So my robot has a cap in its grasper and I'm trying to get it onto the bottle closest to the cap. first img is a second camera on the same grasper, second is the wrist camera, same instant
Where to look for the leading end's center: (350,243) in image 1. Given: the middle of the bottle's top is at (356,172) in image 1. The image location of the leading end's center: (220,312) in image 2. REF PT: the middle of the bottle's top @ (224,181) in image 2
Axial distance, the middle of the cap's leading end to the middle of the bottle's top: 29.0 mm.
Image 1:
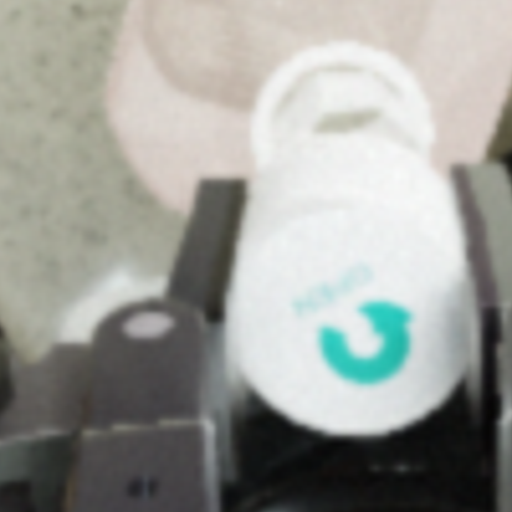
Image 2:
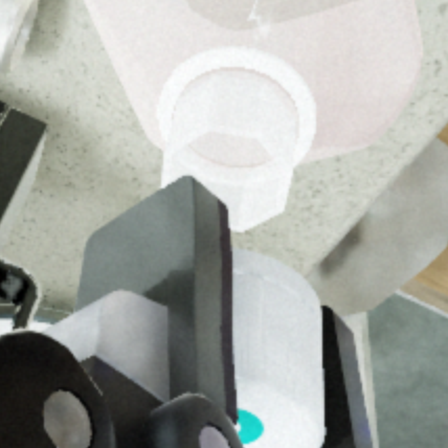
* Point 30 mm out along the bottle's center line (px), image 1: (381,250)
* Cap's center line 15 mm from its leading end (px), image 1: (352,290)
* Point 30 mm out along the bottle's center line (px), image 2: (207,299)
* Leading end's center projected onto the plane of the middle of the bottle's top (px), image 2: (234,197)
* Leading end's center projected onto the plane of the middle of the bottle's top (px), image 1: (331,168)

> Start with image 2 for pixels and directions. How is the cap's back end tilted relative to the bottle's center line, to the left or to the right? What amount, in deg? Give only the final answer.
2° right

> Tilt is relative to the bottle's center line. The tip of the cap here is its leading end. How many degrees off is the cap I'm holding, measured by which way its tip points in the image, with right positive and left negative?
-2°

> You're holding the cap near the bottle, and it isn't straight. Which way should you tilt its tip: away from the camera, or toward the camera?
away

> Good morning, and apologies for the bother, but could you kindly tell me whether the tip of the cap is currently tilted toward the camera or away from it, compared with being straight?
Toward

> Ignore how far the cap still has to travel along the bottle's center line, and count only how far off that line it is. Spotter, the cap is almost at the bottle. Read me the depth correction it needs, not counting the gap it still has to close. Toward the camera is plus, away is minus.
+3.5 mm

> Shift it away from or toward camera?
Toward

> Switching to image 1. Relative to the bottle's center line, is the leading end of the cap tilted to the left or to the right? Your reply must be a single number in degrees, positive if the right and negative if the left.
5

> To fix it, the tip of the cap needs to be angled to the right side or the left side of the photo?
It needs to be angled to the left side.
